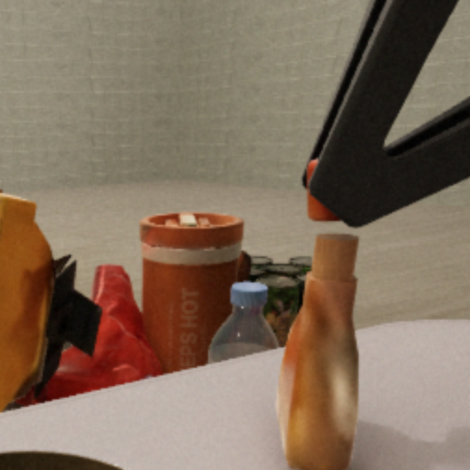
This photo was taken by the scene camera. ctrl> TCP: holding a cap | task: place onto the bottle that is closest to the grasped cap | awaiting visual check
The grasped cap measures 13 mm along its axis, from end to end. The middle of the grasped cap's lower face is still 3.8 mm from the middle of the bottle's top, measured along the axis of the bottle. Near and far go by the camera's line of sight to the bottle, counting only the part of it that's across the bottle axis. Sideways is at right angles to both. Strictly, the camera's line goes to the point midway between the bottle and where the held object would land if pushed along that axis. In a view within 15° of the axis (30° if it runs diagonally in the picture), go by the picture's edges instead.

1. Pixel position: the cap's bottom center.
[336, 216]
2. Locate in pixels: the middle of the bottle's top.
[337, 236]
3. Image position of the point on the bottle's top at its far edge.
[337, 233]
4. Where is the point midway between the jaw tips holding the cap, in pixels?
[325, 205]
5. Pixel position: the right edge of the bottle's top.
[359, 237]
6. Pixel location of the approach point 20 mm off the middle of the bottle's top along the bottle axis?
[350, 144]
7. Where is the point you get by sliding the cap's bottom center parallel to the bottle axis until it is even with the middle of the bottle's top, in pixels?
[334, 233]
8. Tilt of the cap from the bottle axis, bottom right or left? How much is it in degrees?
Right, 8 degrees
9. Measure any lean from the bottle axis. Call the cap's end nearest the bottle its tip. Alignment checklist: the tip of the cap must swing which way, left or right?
left
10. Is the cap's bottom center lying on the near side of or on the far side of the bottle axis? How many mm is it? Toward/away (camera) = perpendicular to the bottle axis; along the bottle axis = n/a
Hard to tell from this view: probably between 1.0 mm to the near side and 10.0 mm to the far side. I'd look again from closer, or from another side.
